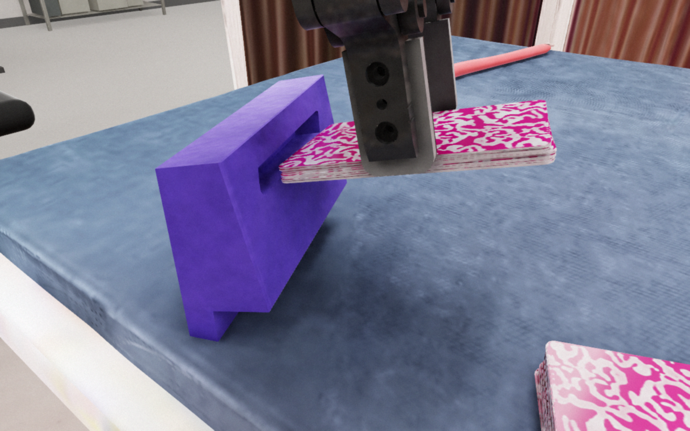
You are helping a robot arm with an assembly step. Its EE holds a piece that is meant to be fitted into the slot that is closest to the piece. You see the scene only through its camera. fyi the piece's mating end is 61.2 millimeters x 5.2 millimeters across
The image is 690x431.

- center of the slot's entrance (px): [293, 147]
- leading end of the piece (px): [305, 150]
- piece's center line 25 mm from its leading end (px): [366, 143]
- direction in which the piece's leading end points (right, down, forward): [-0.94, 0.05, 0.34]
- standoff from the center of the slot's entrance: 3.9 mm
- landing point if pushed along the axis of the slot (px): [296, 150]
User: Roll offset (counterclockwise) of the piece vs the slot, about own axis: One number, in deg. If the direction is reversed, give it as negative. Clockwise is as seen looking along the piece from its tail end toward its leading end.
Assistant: -4
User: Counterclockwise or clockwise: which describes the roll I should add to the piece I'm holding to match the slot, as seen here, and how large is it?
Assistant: Counterclockwise, 4°.
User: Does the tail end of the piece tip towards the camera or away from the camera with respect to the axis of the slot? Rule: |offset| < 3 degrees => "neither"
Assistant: neither
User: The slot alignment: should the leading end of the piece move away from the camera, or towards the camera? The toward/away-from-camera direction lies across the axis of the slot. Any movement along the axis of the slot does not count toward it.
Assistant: towards
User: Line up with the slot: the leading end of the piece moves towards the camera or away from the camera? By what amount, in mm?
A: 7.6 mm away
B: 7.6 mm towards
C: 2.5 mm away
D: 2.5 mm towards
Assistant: D
